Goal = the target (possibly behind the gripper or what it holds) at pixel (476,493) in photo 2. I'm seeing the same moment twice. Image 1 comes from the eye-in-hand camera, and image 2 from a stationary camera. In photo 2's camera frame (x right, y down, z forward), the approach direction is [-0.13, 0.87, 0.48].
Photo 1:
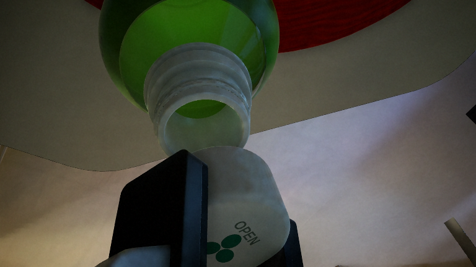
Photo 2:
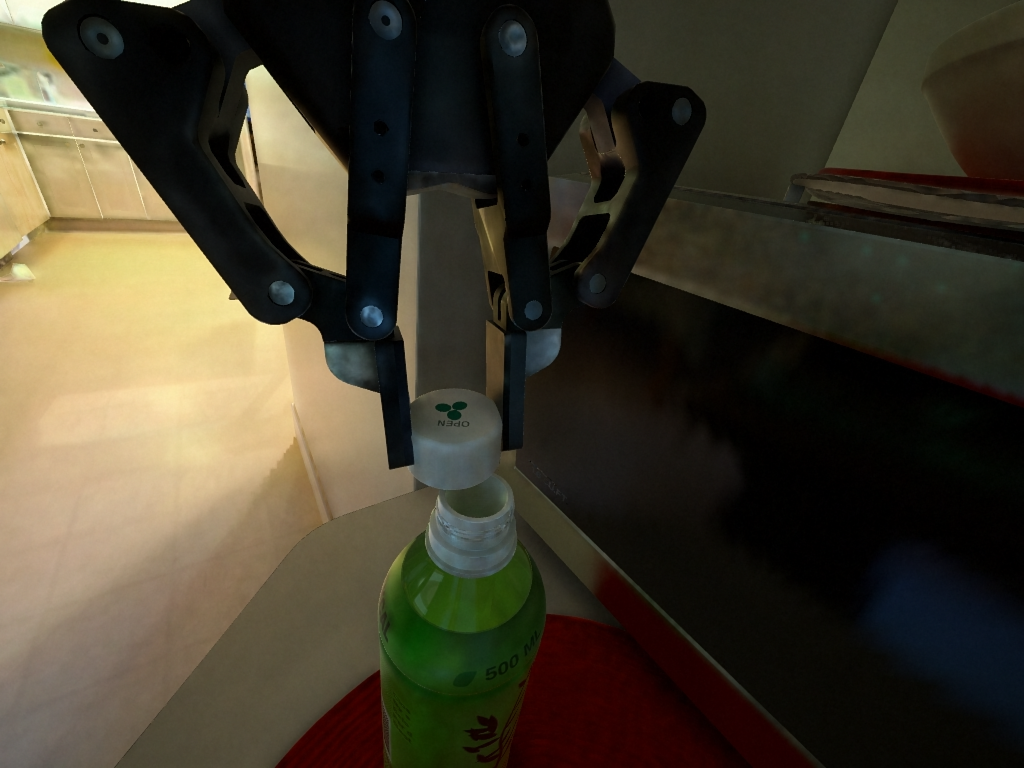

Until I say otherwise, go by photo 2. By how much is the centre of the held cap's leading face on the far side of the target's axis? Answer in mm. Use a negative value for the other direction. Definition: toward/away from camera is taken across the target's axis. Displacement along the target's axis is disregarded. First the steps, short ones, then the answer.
Photo 2: leading end at [453, 456], target at [476, 493]
Photo 1: leading end at [215, 189], target at [204, 133]
Let g be the gap along the axis, d the offset away from photo 2's camera, and s the offset to the right in photo 2
s ≈ -8.6 mm
In photo 2 it looks 10.6 mm out along the axis: 0.72 g + 0.7 d + 0.03 s = 10.6
In photo 1 it looks 0.7 mm across the axis (right is positive): -0.93 d - 0.38 s = 0.7
Solving: g = 12.4 mm, d = 2.8 mm
=> +2.8

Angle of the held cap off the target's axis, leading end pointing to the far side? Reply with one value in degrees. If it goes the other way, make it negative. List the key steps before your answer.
If it were straight, the held cap would be seen about 50° from end-on
It's seen about 47° from end-on
Its back end leans 50 - 47 = 3° to the near side, so its leading end points to the far side
=> +3

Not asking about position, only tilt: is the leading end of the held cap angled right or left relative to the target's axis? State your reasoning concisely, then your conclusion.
Leading end at [453, 456]
10 mm back along its center line: [453, 432]
If it were straight, that would be at [455, 431]
The difference has a component of 1.5 px left
At about 3.25 px/mm, that's 1.5 / 3.25 = 0.5 mm
Its back end leans asin(0.5 / 10) = 3° that way, so its leading end points right
=> right
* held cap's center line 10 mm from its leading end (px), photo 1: [222, 218]
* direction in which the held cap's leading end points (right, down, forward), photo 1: [-0.21, -0.60, 0.77]
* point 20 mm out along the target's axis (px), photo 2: [482, 445]
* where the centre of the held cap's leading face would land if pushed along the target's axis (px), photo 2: [451, 485]
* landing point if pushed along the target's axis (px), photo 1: [210, 158]
